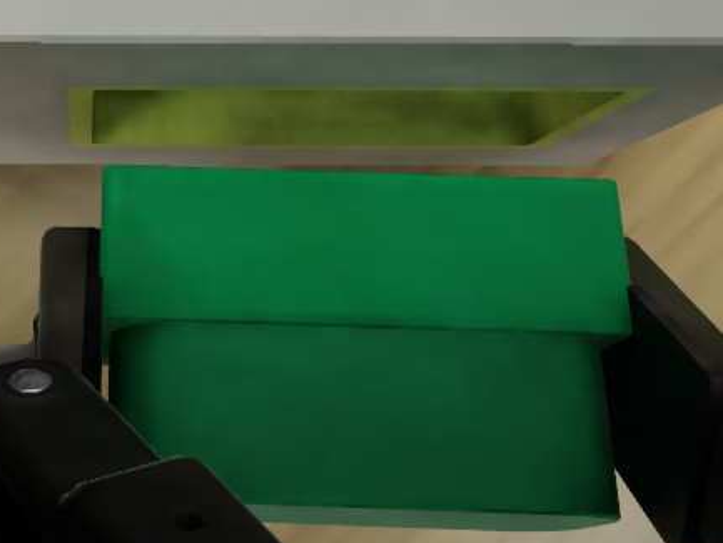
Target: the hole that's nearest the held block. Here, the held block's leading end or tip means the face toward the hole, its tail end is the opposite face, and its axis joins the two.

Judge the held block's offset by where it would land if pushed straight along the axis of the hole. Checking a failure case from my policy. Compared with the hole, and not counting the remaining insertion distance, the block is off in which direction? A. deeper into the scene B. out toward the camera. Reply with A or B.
B
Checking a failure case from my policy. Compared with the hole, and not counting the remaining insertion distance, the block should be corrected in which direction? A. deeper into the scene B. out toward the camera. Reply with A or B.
A
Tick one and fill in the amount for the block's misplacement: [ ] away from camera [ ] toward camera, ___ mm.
Toward camera, 4.5 mm
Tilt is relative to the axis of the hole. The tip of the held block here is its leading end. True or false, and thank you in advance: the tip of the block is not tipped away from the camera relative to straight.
False
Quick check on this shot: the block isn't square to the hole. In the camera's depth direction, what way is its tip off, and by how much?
Away from the camera, 10°
